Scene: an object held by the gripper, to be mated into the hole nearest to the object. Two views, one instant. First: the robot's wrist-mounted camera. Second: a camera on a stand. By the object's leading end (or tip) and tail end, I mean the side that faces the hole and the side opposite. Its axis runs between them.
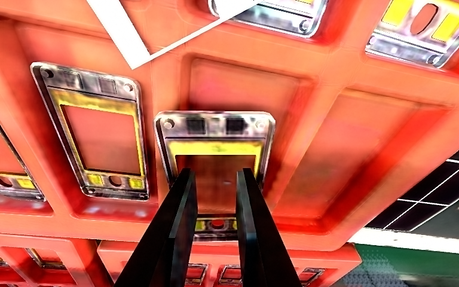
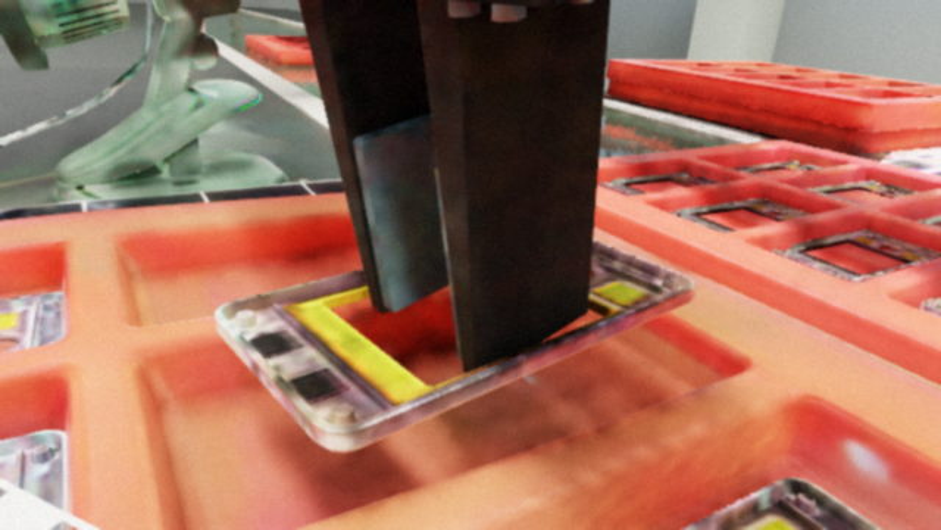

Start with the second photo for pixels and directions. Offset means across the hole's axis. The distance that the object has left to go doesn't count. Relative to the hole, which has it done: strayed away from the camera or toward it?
toward

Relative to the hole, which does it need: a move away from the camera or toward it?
away

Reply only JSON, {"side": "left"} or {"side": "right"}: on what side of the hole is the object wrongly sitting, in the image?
{"side": "right"}

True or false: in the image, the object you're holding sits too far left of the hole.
False

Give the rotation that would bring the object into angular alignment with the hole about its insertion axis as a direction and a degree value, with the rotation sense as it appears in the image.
clockwise 9 deg

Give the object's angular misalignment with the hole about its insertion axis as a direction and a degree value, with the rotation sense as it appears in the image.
anticlockwise 9 deg
